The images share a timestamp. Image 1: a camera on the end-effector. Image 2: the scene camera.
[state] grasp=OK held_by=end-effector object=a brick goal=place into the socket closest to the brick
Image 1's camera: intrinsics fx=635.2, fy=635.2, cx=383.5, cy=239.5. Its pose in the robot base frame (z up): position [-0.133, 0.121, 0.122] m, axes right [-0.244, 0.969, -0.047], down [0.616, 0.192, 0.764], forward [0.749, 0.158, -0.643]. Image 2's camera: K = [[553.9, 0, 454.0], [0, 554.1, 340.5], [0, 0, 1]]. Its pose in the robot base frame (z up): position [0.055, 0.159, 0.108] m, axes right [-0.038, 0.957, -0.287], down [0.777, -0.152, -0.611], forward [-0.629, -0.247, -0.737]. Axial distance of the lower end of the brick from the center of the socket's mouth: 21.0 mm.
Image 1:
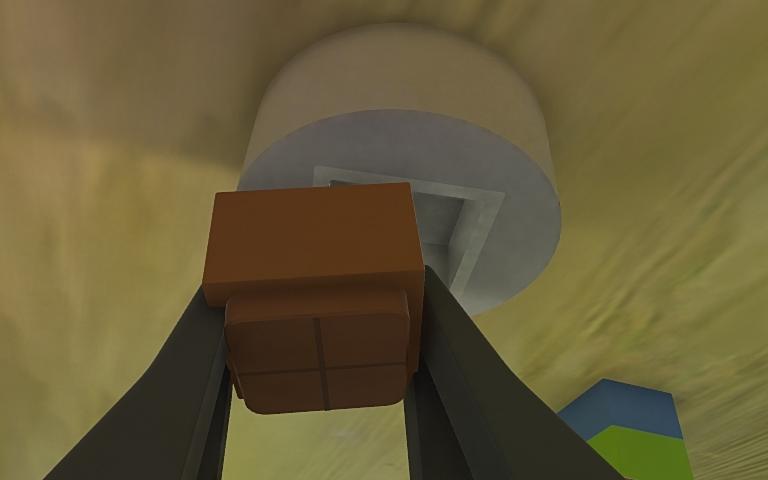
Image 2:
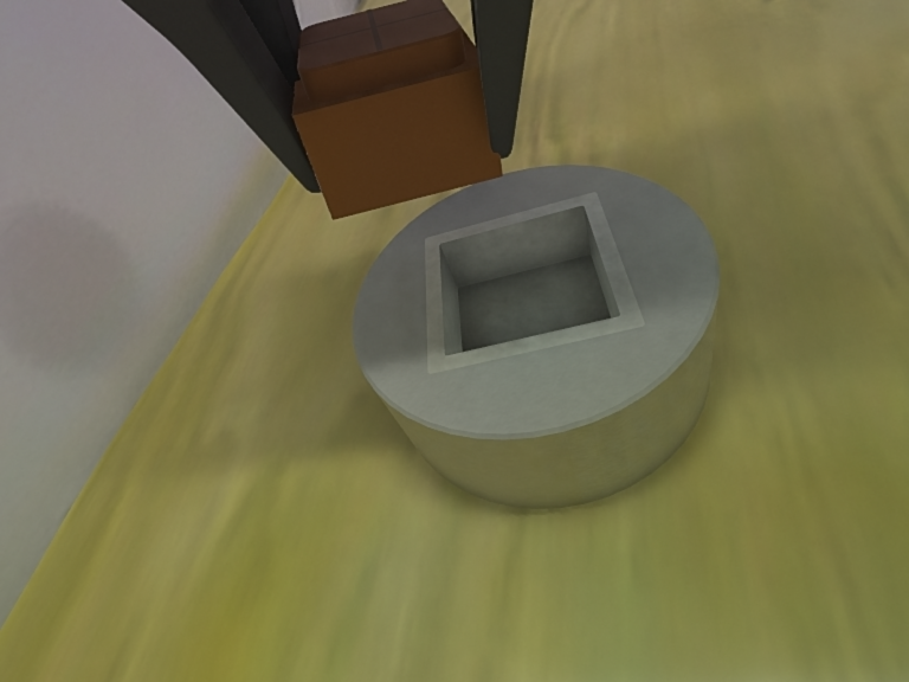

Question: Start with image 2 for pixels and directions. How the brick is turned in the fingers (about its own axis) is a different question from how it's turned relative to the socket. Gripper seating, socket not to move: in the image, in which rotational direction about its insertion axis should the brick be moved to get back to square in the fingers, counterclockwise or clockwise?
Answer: Clockwise
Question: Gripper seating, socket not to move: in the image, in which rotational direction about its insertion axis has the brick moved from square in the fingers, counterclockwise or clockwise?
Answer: Counterclockwise
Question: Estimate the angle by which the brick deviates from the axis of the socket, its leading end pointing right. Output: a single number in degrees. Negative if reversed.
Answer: -7
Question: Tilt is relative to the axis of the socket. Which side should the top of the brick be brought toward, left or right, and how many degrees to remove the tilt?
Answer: Left, 7°
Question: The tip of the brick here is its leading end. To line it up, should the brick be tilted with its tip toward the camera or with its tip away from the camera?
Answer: Tilt it 4° with its tip away from the camera.
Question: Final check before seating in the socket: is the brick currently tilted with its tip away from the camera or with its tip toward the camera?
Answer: It is tilted with its tip 4° toward the camera.
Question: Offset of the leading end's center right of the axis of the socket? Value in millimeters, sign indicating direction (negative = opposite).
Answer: -13.2
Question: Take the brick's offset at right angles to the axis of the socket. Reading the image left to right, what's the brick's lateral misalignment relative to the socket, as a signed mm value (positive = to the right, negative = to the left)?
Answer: -13.2 mm
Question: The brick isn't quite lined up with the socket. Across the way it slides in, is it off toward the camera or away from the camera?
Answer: away
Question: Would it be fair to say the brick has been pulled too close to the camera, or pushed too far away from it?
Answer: pushed
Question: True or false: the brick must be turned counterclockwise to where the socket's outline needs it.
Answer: False
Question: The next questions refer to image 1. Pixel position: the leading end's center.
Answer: (320, 253)
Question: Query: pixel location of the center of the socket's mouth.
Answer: (395, 240)
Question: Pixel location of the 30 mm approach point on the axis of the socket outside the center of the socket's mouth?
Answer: (390, 357)
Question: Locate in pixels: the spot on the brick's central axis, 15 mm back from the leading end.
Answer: (321, 320)
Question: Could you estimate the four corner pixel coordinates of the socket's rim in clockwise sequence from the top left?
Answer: (330, 179), (485, 201), (449, 290), (318, 273)
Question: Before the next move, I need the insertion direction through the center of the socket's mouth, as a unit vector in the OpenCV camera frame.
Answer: [0.05, -0.76, 0.64]
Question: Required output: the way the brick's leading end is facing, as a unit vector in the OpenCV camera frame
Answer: [-0.08, -0.72, 0.69]
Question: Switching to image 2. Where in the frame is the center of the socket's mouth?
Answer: (518, 275)
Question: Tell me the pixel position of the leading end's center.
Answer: (407, 159)
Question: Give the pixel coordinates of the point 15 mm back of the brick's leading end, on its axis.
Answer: (388, 83)
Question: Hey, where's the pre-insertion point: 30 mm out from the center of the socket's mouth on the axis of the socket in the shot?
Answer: (481, 145)
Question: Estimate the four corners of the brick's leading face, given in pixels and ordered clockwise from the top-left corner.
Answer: (329, 146), (468, 110), (503, 176), (332, 220)
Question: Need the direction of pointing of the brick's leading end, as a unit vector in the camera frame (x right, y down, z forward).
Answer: [0.18, 0.70, 0.69]
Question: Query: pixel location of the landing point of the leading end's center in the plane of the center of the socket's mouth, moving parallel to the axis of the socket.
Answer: (439, 238)
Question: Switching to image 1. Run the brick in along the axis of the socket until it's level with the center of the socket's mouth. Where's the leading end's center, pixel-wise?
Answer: (331, 172)
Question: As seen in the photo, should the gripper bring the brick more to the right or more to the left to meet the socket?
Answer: It should bring it more to the right.
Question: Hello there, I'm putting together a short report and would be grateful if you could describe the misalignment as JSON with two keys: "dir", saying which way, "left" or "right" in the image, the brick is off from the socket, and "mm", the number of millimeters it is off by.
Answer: {"dir": "left", "mm": 14.8}
